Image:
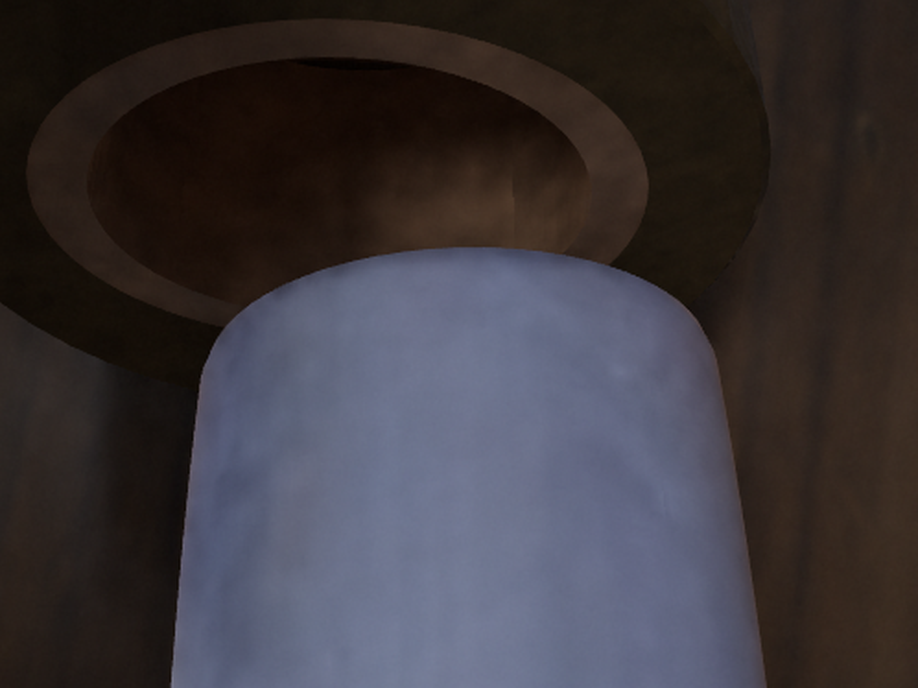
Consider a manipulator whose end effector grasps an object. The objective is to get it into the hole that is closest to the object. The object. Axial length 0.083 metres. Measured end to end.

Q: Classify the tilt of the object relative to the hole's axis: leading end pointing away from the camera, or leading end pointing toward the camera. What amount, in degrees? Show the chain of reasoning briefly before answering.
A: If it were straight, the object would be seen about 59° from end-on
It's seen about 58° from end-on
Its back end leans 59 - 58 = 1° toward the camera, so its leading end points away from the camera
Answer: 1° away
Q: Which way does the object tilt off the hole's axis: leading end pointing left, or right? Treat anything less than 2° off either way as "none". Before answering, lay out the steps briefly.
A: Leading end at (460,367)
20 mm back along its center line: (469,649)
If it were straight, that would be at (462,651)
The difference has a component of 6.8 px right
At about 16.42 px/mm, that's 6.8 / 16.42 = 0.4 mm
Its back end leans asin(0.4 / 20) = 1° that way, so its leading end points left
Answer: none
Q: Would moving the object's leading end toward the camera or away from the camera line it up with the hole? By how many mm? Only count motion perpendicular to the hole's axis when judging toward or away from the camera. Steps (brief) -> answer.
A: Leading end at (460,367), hole at (342,202)
Gap along the axis ≈ 11.9 mm
Pushed straight in, it lands at (460,227)
Its miss has a component of 22.8 px away from the camera
Scale that way ≈ 8.14 px/mm
Offset = 22.8 / 8.14 = 2.8 mm
Answer: 2.8 mm toward
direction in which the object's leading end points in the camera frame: [-0.05, -0.78, 0.63]
